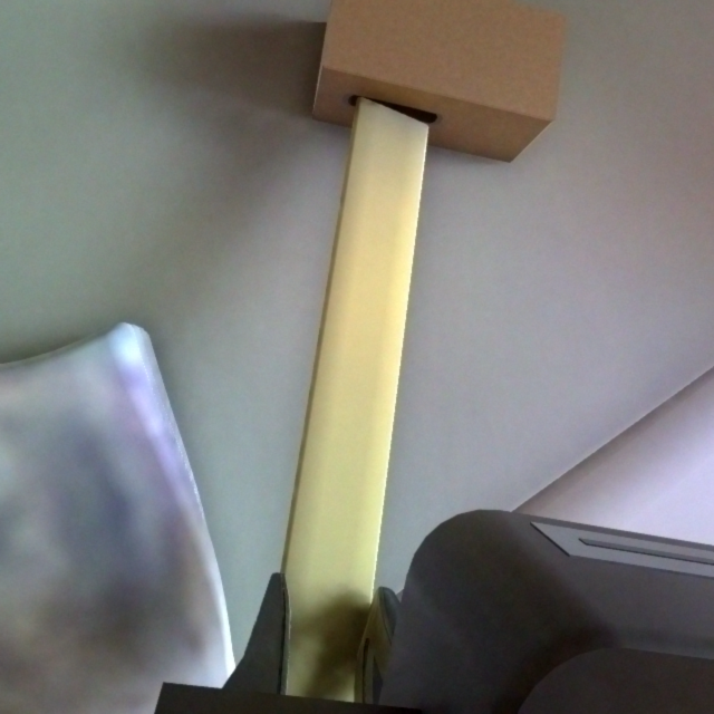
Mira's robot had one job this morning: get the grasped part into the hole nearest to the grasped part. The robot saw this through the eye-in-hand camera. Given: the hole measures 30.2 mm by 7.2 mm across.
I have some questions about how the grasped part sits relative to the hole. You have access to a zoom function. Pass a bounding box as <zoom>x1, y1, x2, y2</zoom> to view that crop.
<zoom>170, 20, 550, 400</zoom>
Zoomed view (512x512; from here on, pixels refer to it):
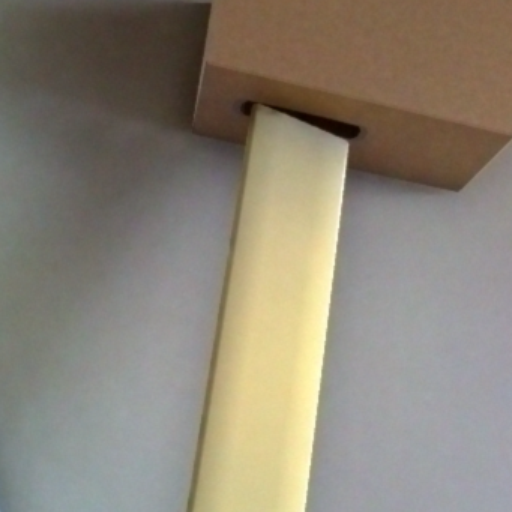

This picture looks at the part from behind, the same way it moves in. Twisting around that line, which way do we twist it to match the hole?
Counterclockwise.

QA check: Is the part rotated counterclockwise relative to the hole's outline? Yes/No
No

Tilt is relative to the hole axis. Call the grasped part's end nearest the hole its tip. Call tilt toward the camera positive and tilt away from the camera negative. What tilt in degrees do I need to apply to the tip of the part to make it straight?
+9°

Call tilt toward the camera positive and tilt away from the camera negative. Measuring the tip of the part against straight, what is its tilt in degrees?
-9°

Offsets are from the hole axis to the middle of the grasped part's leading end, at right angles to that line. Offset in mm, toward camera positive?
1.6 mm

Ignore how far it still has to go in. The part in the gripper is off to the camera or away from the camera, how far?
To the camera, 1.6 mm.

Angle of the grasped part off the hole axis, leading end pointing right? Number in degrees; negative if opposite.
0

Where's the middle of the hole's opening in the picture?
(300, 120)

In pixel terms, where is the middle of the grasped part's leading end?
(301, 125)

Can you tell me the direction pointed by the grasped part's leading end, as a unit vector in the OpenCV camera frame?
[0.13, -0.95, 0.28]

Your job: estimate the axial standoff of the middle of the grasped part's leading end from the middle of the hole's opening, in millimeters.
2.3

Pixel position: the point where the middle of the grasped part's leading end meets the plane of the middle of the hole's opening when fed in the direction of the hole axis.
(302, 117)
